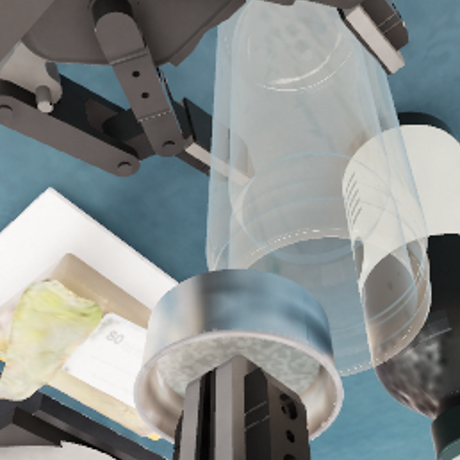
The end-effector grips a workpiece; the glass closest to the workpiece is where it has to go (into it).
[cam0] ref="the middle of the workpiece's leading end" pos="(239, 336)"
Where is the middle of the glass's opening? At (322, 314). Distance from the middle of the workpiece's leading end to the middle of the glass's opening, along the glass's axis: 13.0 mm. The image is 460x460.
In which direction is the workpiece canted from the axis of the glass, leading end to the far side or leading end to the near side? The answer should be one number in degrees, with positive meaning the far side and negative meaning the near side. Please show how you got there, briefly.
Leading end at (239, 336)
10 mm back along its center line: (239, 365)
If it were straight, that would be at (239, 365)
The difference has a component of 0.0 px to the far side
At about 2.51 px/mm, that's 0.0 / 2.51 = 0.0 mm
Its tail end leans asin(0.0 / 10) = 0° that way
So: 0
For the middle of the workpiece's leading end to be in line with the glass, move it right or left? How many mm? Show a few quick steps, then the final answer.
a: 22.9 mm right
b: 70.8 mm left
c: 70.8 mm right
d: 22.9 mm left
Leading end at (239, 336), glass at (322, 314)
Gap along the axis ≈ 13.0 mm
Pushed straight in, it lands at (239, 300)
Its miss has a component of 81.8 px left
Scale that way ≈ 3.57 px/mm
Offset = 81.8 / 3.57 = 22.9 mm
So: a
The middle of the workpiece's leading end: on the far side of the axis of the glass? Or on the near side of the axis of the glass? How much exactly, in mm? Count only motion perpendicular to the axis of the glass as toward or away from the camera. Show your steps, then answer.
Leading end at (239, 336), glass at (322, 314)
Gap along the axis ≈ 13.0 mm
Pushed straight in, it lands at (239, 300)
Its miss has a component of 18.0 px to the near side
Scale that way ≈ 2.51 px/mm
Offset = 18.0 / 2.51 = 7.2 mm
So: Near side, 7.2 mm
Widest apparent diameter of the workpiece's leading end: 182 px
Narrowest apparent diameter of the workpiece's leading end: 121 px
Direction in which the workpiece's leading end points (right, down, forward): [-0.03, -0.79, 0.61]
